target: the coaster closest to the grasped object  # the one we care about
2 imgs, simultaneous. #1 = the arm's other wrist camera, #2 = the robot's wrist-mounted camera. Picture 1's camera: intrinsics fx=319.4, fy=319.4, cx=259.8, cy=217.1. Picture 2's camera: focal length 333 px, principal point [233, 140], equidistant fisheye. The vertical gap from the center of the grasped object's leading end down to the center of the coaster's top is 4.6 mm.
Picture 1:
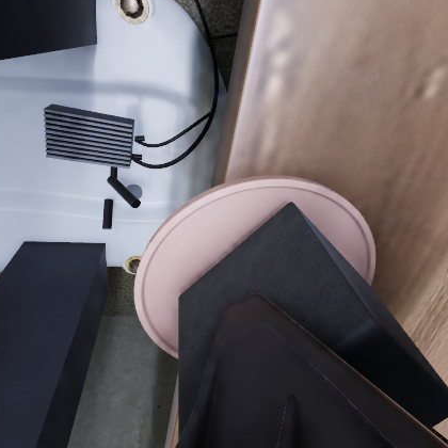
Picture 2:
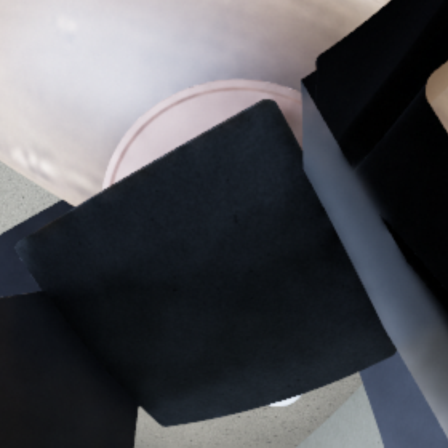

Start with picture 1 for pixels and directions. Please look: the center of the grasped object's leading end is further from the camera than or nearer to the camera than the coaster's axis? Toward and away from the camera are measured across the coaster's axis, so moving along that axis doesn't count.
Nearer
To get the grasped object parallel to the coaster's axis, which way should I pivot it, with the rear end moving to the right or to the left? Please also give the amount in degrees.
0 degrees
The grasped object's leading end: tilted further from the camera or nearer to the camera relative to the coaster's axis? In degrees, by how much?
Further, 1 degree
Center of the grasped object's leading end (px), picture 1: [279, 288]
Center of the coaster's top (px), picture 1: [262, 289]
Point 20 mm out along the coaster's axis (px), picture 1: [275, 329]
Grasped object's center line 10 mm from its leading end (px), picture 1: [286, 307]
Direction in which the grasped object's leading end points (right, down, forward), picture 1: [-0.22, -0.48, 0.85]
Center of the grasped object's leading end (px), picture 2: [228, 216]
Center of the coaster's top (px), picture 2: [237, 228]
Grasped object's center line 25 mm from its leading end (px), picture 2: [219, 252]
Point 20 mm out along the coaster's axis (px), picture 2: [234, 256]
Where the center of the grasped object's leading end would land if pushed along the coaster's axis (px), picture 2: [229, 211]
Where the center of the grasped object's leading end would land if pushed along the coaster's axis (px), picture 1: [276, 280]
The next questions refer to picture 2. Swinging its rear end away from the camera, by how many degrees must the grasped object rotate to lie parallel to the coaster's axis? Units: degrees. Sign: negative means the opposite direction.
0
